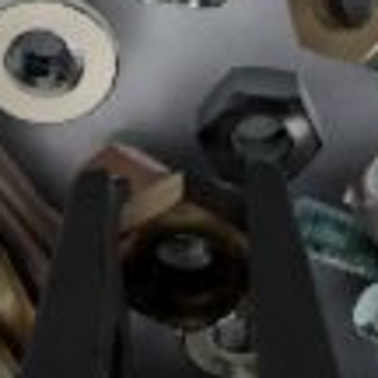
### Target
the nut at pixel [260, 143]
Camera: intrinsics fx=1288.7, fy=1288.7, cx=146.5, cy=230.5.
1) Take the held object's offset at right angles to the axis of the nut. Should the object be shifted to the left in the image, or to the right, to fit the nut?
It should be shifted to the right.
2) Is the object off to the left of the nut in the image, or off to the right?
It's off to the left.
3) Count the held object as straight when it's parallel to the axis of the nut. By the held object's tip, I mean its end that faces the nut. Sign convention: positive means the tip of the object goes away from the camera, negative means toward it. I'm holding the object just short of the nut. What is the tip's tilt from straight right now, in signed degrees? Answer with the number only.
9
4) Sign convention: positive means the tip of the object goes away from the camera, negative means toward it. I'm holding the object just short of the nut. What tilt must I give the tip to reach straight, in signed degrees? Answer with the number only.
-9
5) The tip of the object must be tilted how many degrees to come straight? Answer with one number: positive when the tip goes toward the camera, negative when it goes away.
+9°
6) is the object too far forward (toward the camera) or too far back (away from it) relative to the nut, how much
too far back, 5.7 mm
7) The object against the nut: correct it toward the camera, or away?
toward the camera
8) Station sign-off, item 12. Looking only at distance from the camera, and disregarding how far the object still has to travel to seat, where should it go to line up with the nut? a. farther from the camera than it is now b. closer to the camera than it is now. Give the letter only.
b
